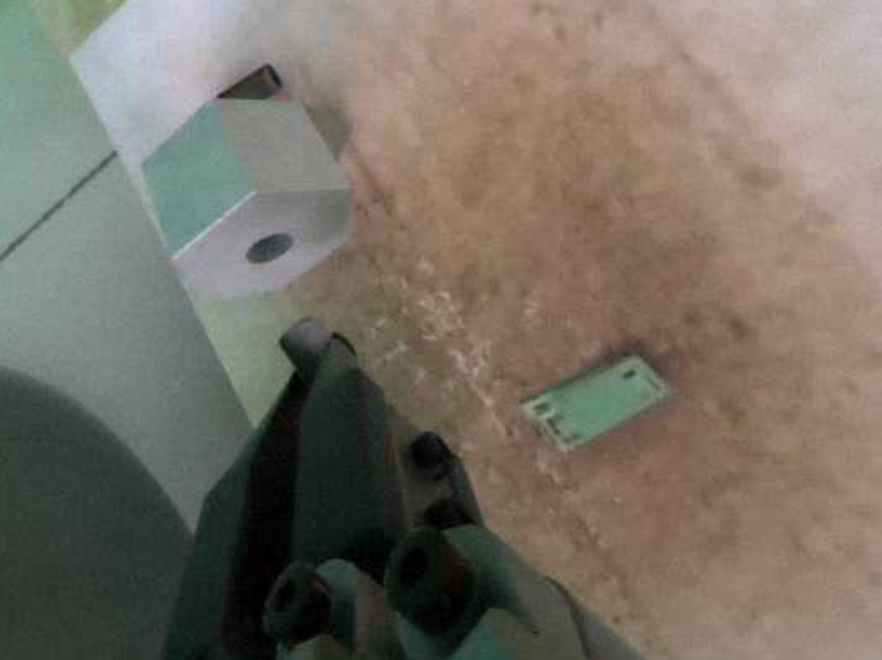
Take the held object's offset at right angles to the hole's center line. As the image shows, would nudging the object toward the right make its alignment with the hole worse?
No

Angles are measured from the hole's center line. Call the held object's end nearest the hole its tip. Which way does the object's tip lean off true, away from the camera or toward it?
Toward

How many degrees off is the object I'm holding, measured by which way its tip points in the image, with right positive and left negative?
-11°

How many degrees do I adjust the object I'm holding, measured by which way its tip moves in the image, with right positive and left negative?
11°

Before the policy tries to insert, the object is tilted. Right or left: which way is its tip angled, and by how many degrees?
Left, 11 degrees

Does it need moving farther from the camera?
Yes.
